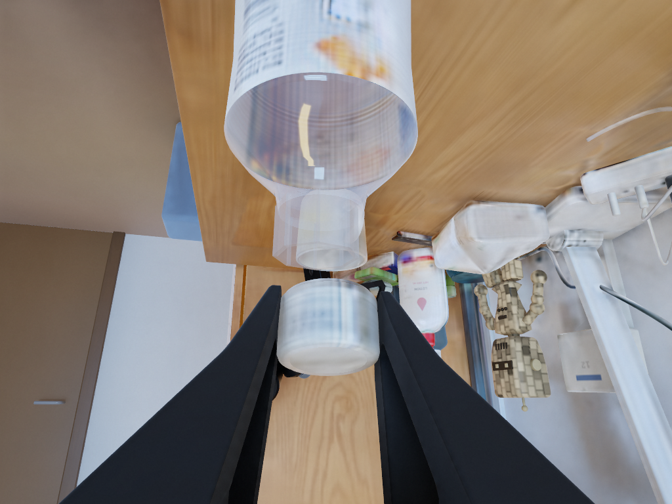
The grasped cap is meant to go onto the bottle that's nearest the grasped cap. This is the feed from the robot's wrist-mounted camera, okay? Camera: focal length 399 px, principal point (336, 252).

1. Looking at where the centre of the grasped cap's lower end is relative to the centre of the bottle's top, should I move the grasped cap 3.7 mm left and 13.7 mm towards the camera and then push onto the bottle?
Not yet. Swing the grasped cap's tail end 15 degrees away from the camera, pivoting on its leading end. Then make that move, and slide it straight on.
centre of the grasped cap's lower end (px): (328, 299)
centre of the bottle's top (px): (316, 257)
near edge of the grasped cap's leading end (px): (328, 276)
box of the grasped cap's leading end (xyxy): [283, 276, 372, 318]
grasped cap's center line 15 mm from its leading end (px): (328, 346)
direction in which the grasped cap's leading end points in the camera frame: [-0.02, -0.82, 0.57]
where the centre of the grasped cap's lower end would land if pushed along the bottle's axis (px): (328, 271)
